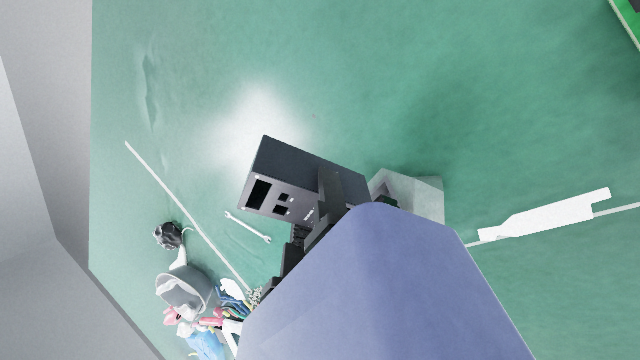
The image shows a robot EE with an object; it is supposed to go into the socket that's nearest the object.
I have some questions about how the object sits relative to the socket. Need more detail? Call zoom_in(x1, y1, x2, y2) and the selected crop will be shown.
zoom_in(190, 60, 440, 310)
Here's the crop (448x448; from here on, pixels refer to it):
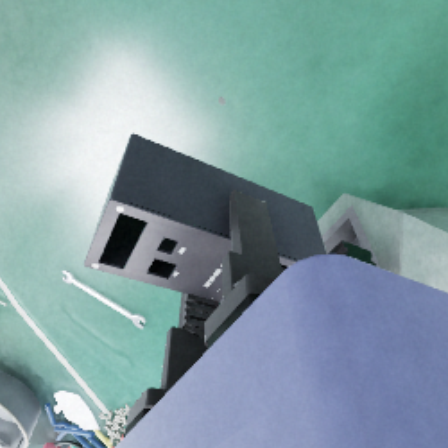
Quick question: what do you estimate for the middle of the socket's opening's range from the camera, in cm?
20.2 cm
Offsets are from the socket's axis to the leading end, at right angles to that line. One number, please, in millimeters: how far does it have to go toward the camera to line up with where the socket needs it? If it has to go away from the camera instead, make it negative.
-2.4 mm
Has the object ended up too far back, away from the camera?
No
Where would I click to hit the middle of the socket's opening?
[335, 273]
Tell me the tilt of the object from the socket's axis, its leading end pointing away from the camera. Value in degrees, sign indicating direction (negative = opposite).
0
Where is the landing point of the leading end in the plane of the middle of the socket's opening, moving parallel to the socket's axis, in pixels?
[337, 275]
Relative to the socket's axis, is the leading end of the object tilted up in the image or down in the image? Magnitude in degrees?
0°
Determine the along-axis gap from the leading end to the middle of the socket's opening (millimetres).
24.7 mm
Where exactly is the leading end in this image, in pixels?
[299, 262]
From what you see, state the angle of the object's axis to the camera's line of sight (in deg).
57°
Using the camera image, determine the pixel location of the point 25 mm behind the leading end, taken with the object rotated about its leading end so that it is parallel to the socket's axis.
[256, 247]
